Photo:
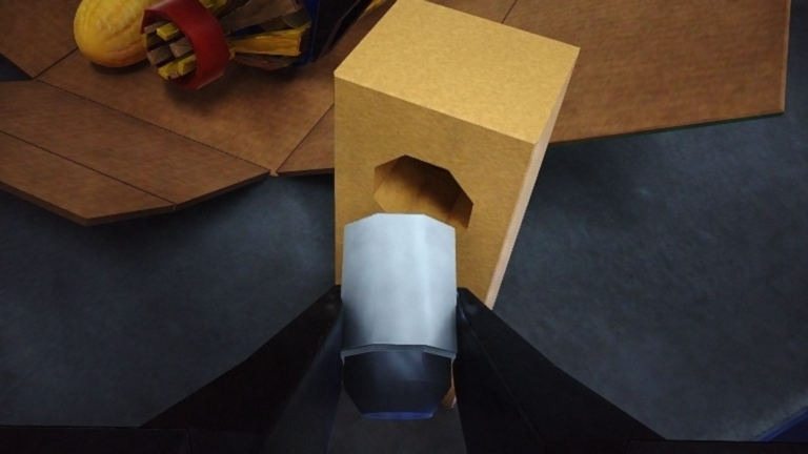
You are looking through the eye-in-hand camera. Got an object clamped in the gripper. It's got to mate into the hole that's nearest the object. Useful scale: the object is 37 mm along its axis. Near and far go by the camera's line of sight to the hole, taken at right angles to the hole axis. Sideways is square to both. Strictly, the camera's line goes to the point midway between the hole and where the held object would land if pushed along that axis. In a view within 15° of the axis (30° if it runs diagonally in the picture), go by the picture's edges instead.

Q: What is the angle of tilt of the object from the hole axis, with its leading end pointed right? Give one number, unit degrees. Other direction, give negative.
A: -27

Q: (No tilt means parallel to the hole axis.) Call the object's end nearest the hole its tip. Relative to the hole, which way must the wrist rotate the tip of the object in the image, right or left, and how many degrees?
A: Right, 27 degrees

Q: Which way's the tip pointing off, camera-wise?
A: Toward the camera.

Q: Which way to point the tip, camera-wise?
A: Away from the camera.

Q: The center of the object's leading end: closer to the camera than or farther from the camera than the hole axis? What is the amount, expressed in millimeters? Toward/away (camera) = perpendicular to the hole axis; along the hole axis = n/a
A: 0 mm
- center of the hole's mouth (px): (421, 200)
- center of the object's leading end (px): (399, 233)
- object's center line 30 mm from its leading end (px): (397, 378)
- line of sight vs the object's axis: 68°
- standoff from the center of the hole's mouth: 11 mm
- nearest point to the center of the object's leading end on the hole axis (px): (400, 234)
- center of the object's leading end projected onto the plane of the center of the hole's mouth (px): (419, 198)
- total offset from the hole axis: 0 mm
